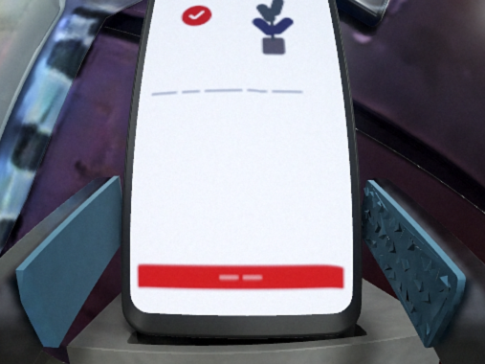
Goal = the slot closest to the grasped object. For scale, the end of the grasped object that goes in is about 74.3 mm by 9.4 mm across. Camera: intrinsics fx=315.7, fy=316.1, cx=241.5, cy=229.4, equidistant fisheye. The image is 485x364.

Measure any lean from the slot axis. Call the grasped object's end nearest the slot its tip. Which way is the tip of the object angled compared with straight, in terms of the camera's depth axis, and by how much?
Toward the camera, 10°
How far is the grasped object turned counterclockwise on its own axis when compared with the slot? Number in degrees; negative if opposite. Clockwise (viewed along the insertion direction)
-4
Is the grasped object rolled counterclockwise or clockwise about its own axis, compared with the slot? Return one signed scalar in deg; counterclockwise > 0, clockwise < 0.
-4
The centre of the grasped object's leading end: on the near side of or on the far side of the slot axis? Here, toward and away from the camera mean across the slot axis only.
near side
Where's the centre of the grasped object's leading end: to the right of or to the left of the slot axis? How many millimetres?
left, 2.6 mm
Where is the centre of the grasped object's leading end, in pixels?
[241, 336]
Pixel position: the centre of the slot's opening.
[249, 336]
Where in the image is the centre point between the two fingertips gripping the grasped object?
[241, 204]
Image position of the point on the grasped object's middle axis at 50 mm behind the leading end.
[241, 173]
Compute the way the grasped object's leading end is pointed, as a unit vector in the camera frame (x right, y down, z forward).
[0.00, 1.00, -0.06]
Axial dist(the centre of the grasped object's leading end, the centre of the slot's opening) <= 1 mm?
yes
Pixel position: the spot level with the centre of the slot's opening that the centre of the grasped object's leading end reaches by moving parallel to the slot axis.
[241, 339]
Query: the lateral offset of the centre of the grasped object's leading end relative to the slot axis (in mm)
3.1 mm
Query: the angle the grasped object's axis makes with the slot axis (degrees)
10°
